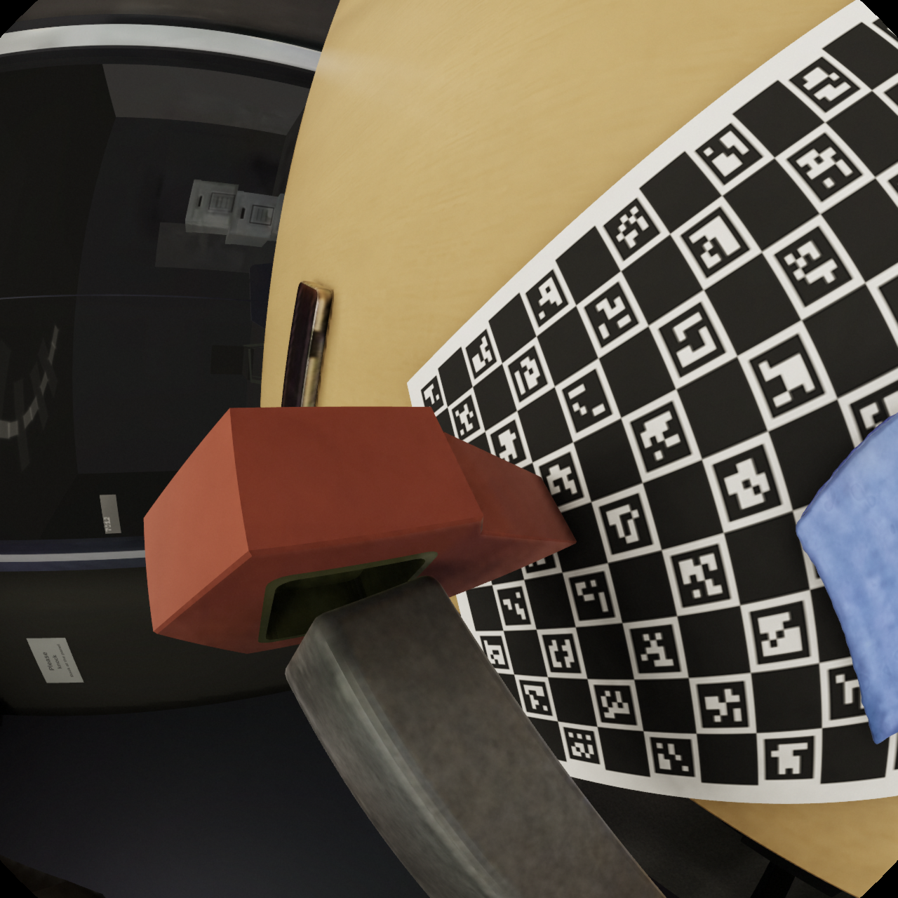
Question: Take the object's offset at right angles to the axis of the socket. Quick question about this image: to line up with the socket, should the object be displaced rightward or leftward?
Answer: It should be displaced leftward.
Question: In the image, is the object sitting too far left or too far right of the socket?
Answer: Right
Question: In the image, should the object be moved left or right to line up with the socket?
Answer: Left
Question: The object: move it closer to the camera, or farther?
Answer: Farther
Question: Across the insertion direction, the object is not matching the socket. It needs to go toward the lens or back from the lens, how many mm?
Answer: Back from the lens, 1.4 mm.
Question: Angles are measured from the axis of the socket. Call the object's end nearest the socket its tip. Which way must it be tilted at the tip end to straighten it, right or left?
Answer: right
